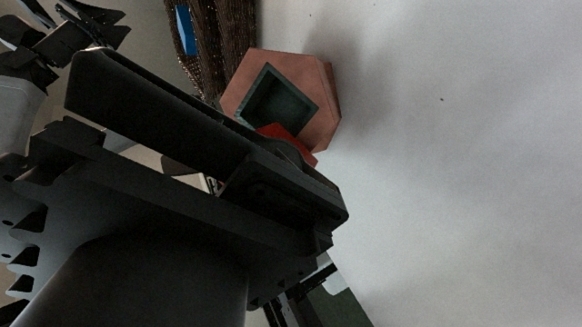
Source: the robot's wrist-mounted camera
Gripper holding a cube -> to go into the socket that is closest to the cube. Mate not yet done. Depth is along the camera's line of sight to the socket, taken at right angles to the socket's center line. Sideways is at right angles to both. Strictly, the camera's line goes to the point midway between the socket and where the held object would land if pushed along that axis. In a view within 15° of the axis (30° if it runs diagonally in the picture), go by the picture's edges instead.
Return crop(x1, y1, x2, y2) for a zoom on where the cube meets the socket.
crop(120, 0, 420, 300)
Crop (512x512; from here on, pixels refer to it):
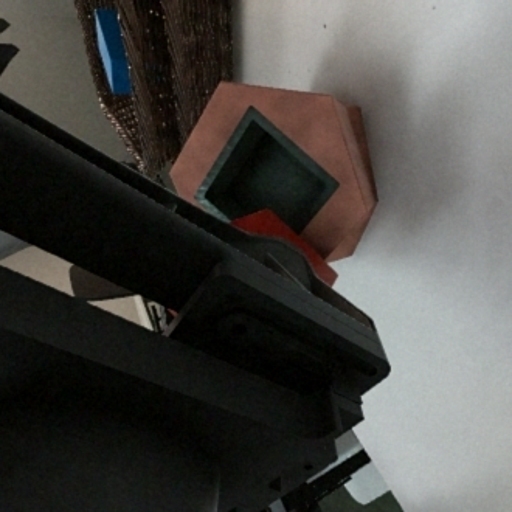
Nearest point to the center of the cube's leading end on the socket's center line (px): (254,192)

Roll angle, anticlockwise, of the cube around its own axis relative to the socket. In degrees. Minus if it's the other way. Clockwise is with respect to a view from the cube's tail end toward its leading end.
-1

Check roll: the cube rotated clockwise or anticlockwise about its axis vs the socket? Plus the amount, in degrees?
Clockwise, 1 degree
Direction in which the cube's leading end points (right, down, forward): [0.30, -0.31, 0.90]
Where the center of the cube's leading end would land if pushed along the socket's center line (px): (280,268)

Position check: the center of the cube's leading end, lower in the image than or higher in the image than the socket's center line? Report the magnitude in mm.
Lower, 41.9 mm
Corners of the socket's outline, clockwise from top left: (252,118), (327,185), (270,256), (203,196)
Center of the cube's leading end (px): (275,273)
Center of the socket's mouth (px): (261,191)
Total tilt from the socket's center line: 0 degrees
